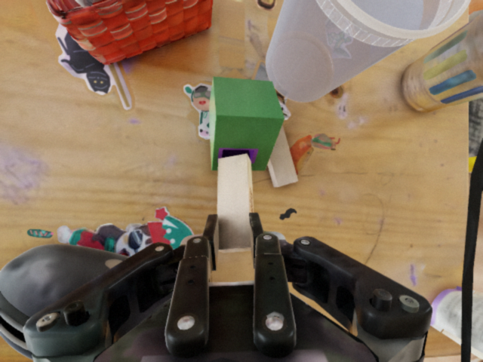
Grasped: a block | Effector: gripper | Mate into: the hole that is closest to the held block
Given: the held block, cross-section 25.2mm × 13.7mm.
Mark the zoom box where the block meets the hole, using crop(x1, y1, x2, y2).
crop(120, 130, 290, 300)
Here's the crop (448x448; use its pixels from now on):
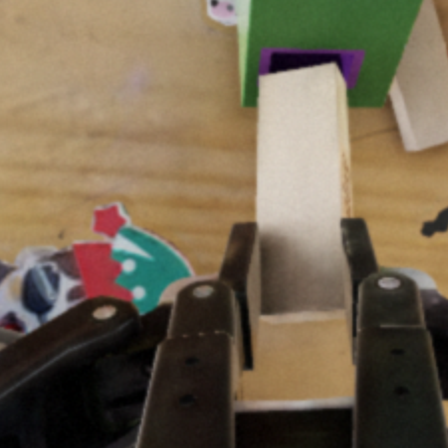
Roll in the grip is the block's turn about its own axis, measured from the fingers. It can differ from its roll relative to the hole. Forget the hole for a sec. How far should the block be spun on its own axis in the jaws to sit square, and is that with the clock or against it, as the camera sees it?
17 degrees with the clock
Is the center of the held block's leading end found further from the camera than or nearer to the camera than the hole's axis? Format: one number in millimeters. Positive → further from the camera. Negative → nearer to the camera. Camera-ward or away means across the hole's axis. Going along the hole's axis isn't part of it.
-0.4
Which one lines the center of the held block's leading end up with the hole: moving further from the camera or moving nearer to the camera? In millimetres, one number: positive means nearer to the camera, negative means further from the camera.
-0.4
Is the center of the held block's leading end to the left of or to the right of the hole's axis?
Left
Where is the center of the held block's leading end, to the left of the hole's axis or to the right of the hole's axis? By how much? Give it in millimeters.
2.7 mm left
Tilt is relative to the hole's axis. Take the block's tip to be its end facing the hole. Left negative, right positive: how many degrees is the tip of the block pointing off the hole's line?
5°
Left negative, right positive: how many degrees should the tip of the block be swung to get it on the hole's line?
-5°
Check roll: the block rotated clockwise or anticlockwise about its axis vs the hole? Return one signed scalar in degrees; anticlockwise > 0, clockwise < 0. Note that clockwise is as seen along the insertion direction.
25
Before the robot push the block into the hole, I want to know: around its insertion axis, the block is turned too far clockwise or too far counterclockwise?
Too far counterclockwise
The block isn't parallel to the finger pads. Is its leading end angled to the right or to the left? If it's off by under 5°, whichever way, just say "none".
none
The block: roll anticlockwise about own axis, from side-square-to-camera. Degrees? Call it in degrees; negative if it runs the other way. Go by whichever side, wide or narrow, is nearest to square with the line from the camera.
17
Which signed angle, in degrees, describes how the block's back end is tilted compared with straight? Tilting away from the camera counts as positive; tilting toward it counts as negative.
+9°
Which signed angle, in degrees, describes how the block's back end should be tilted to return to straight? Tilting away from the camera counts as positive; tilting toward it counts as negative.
-9°
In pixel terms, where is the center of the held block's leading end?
[303, 79]
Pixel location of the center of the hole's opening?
[310, 69]
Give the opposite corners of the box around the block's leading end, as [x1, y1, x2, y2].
[258, 61, 346, 95]
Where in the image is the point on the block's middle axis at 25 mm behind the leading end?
[304, 150]
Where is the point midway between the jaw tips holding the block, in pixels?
[298, 253]
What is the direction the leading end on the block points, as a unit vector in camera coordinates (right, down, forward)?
[-0.03, -0.90, 0.44]
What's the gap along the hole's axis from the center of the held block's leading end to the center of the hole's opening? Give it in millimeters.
4.3 mm
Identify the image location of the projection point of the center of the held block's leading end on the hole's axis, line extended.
[311, 79]
